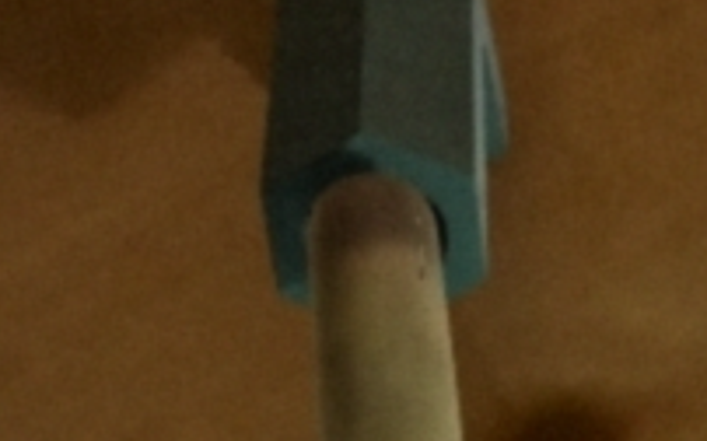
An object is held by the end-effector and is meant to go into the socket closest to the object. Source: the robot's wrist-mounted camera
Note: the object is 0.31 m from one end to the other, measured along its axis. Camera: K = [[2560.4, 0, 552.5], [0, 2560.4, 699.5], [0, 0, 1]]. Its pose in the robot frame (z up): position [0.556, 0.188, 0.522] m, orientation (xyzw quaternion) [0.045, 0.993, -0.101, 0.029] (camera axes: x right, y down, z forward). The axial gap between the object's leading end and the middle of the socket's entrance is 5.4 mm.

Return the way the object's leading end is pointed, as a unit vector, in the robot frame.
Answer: [0.06, -0.86, -0.51]

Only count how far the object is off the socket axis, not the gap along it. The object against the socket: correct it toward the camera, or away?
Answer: away

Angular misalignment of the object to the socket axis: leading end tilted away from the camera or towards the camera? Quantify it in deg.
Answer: 3° towards

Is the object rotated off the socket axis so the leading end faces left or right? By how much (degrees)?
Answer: 4° left

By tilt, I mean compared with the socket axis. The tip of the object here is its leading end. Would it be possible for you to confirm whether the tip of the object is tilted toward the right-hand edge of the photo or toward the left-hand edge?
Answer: It is tilted toward the left-hand edge.

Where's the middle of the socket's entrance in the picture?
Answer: (375, 238)

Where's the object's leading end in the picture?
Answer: (370, 210)

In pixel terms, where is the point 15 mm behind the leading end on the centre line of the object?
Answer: (378, 315)

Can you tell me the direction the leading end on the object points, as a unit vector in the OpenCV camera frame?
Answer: [-0.10, -0.73, 0.67]

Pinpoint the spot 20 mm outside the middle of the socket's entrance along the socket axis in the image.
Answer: (370, 367)

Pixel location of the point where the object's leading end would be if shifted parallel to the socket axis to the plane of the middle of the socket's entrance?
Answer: (371, 177)

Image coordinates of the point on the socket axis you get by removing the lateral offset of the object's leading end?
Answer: (374, 271)

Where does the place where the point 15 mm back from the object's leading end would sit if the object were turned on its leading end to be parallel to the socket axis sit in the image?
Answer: (366, 307)
